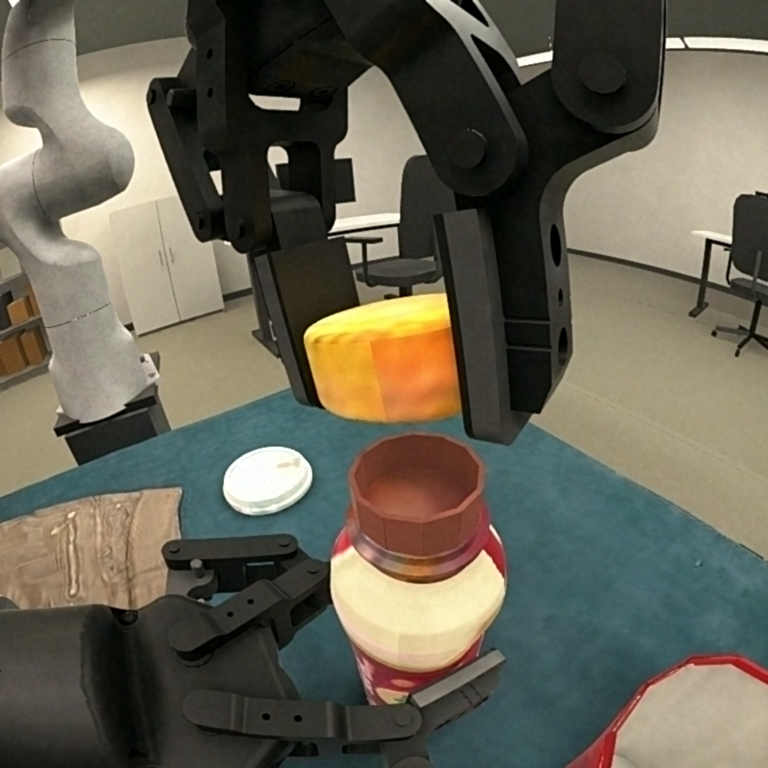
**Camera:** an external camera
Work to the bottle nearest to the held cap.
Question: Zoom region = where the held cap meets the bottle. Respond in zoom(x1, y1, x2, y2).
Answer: zoom(240, 230, 590, 580)
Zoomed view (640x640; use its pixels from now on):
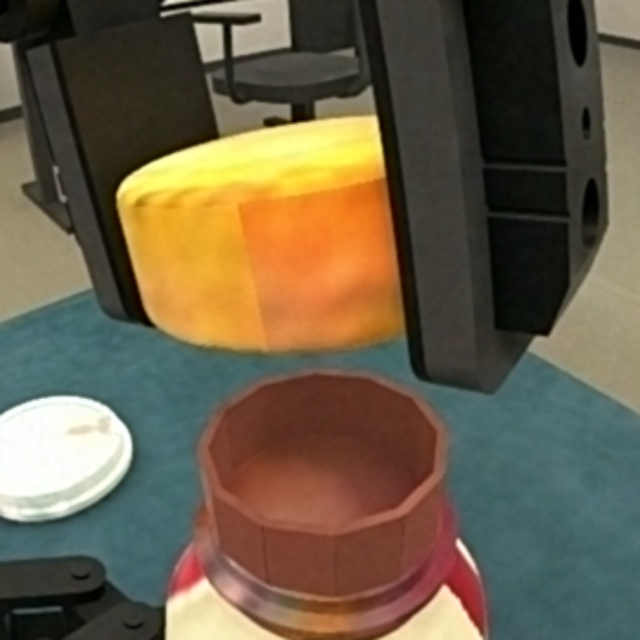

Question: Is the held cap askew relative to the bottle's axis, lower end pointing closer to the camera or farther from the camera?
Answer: closer

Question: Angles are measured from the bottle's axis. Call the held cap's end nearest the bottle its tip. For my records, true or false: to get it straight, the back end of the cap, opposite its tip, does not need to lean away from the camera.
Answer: True

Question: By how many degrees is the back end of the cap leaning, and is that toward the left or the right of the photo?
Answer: 7°, toward the left.

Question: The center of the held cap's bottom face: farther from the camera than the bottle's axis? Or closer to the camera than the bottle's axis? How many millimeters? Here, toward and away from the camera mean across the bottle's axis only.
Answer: farther, 0.4 mm

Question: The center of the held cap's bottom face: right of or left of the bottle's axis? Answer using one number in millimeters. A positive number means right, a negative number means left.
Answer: 0.0

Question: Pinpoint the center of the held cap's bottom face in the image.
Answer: (316, 284)

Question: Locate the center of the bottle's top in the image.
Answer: (322, 440)

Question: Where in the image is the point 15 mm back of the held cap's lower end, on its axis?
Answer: (293, 157)

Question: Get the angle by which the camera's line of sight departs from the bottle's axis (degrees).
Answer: 49 degrees

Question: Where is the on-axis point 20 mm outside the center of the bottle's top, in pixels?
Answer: (317, 309)

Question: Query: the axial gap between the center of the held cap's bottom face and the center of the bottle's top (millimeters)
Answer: 23.1 mm

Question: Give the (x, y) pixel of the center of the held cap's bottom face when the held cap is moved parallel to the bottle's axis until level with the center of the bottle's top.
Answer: (323, 438)

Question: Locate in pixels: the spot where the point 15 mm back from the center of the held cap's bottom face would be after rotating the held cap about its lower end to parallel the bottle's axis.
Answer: (310, 159)
